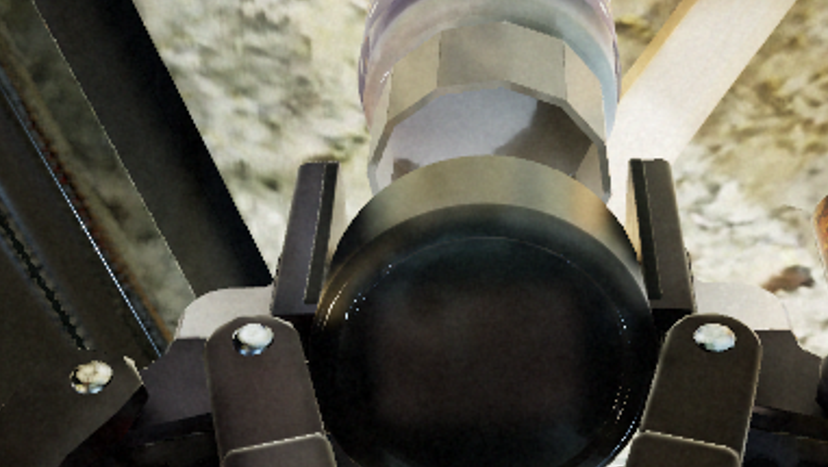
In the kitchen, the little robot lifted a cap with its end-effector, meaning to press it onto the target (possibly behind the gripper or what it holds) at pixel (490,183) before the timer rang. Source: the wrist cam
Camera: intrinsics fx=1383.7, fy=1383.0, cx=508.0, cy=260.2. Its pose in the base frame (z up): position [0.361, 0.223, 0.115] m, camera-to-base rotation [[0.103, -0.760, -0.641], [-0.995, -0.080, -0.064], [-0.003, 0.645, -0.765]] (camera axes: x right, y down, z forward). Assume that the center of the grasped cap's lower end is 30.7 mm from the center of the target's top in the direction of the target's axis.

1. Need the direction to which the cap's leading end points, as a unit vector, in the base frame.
[-0.29, -0.03, -0.96]
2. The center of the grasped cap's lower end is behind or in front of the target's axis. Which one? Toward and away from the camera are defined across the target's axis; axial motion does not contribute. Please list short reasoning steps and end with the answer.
Leading end at (488, 300), target at (490, 183)
Gap along the axis ≈ 30.7 mm
Pushed straight on, it lands at (490, 171)
Its miss has a component of 11.7 px toward the viewer
Scale that way ≈ 5.05 px/mm
Offset = 11.7 / 5.05 = 2.3 mm
Answer: In front
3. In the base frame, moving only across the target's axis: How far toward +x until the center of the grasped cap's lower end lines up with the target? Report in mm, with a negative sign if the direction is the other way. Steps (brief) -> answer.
Move to the right ≈ 0.0 mm, along [0.08, -1.00, 0.00]
Move away from the viewer ≈ 2.3 mm, along [-1.00, -0.08, 0.00]
x: 0.0 × 0.08 + 2.3 × -1.0 = -2.3 mm
Answer: -2.3
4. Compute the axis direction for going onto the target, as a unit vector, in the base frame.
[0.00, 0.00, -1.00]
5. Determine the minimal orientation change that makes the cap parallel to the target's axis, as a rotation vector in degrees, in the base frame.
[2, -17, 0]
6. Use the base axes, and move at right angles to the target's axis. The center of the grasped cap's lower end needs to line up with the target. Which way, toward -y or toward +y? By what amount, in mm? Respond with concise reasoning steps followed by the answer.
Move to the right ≈ 0.0 mm, along [0.08, -1.00, 0.00]
Move away from the viewer ≈ 2.3 mm, along [-1.00, -0.08, 0.00]
y: 0.0 × -1.0 + 2.3 × -0.08 = -0.2 mm
Answer: -y, 0.2 mm
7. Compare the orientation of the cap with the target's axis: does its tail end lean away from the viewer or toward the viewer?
Toward
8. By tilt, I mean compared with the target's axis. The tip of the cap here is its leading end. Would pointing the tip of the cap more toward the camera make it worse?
No
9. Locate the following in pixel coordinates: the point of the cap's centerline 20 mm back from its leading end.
(485, 366)
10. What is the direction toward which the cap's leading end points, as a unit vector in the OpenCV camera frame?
[0.00, -0.40, 0.92]
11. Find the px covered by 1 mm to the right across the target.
6.3
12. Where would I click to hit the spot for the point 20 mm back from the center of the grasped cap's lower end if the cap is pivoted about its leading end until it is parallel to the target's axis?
(486, 402)
